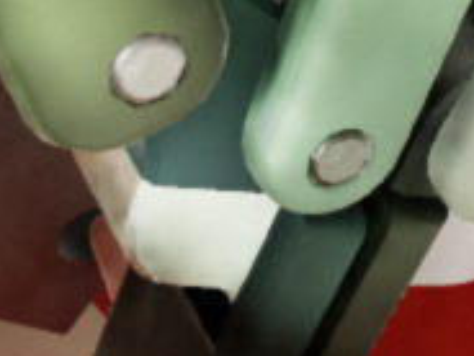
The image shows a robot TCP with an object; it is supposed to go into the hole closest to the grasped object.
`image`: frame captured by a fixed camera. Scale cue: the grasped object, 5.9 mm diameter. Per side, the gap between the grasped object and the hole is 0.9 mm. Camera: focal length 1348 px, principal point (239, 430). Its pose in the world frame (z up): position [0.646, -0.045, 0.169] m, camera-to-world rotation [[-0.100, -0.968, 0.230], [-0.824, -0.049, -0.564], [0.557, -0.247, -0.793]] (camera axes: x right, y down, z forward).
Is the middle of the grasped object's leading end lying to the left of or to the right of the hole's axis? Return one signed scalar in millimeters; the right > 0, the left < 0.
3.0
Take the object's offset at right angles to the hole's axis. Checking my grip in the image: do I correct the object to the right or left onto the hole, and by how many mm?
Left, 3.0 mm
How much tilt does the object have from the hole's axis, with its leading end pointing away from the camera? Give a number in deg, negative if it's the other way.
-0.6
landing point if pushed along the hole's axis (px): (102, 207)
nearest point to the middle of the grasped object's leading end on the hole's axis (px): (97, 248)
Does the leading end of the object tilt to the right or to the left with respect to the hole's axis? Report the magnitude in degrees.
10.8 deg right
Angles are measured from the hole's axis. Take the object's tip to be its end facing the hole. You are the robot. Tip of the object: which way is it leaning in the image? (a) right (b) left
a
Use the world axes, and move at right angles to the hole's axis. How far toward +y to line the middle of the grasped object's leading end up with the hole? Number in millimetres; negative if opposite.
0.0
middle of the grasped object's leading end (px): (110, 220)
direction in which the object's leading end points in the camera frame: [-0.33, -0.81, 0.49]
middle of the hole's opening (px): (89, 235)
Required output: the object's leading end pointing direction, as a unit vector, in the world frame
[0.93, 0.03, -0.37]
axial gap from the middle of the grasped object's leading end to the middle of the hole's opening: 2.2 mm
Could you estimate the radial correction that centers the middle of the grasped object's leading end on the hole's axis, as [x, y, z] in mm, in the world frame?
[-2.0, 0.0, -3.4]
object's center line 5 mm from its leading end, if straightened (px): (130, 248)
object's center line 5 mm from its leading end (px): (123, 253)
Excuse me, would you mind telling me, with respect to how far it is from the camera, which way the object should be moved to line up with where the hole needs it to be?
Farther from the camera
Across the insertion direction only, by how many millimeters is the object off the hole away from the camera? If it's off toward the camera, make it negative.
-2.7 mm
